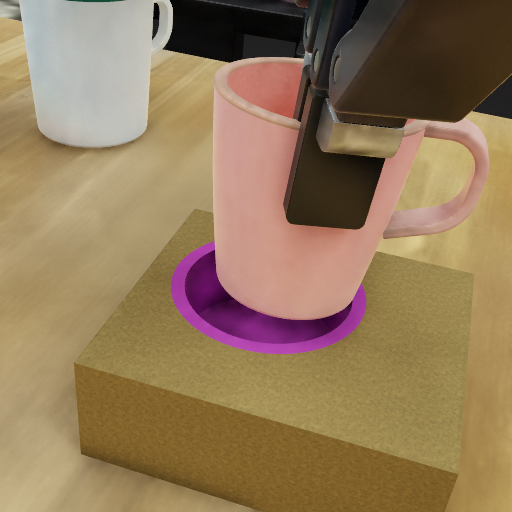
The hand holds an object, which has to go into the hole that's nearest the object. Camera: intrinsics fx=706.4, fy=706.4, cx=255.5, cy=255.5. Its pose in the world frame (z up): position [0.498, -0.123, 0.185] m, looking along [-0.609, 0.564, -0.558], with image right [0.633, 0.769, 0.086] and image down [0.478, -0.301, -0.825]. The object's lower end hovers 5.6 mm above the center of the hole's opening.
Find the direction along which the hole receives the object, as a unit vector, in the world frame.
[0.00, 0.00, -1.00]
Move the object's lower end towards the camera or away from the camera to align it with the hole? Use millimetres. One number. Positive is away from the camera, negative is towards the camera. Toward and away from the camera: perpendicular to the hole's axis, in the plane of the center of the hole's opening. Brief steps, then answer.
Bottom at (285, 280), hole at (268, 287)
Gap along the axis ≈ 5.6 mm
Pushed straight in, it lands at (283, 293)
Its miss has a component of 3.7 px towards the camera
Scale that way ≈ 1.73 px/mm
Offset = 3.7 / 1.73 = 2.1 mm
Answer: 2.1
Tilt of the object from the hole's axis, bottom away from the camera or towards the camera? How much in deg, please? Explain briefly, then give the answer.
If it were straight, the object would be seen about 54° from end-on
It's seen about 58° from end-on
Its upper end leans 58 - 54 = 4° away from the camera, so its bottom points towards the camera
Answer: towards, 4°
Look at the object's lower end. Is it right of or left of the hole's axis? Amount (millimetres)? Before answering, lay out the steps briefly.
Bottom at (285, 280), hole at (268, 287)
Gap along the axis ≈ 5.6 mm
Pushed straight in, it lands at (283, 293)
Its miss has a component of 15.2 px right
Scale that way ≈ 2.91 px/mm
Offset = 15.2 / 2.91 = 5.2 mm
Answer: right, 5.2 mm
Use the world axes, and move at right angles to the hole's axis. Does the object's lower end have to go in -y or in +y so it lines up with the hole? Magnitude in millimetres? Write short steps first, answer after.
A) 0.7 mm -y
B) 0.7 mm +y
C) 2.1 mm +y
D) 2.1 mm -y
Move right ≈ -5.2 mm, along [0.71, 0.70, 0.00]
Move away from the camera ≈ 2.2 mm, along [-0.70, 0.71, 0.00]
y: -5.2 × 0.7 + 2.2 × 0.71 = -2.1 mm
Answer: D
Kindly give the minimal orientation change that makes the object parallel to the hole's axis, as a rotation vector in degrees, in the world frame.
[4, 0, 0]
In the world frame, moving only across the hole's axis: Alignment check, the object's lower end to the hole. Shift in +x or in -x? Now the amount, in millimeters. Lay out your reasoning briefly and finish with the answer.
Move right ≈ -5.2 mm, along [0.71, 0.70, 0.00]
Move away from the camera ≈ 2.2 mm, along [-0.70, 0.71, 0.00]
x: -5.2 × 0.71 + 2.2 × -0.7 = -5.2 mm
Answer: -x, 5.2 mm
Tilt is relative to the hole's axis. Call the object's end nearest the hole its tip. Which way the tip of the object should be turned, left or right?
It should be turned to the right.
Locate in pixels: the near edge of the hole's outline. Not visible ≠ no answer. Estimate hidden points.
(261, 342)
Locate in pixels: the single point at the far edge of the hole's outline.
(275, 242)
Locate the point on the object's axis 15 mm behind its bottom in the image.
(292, 242)
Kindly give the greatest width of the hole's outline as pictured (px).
169 px
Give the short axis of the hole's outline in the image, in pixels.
100 px
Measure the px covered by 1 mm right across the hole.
2.9
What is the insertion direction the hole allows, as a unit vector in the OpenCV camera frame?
[-0.09, 0.83, 0.56]
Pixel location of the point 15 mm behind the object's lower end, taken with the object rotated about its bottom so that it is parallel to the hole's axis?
(290, 243)
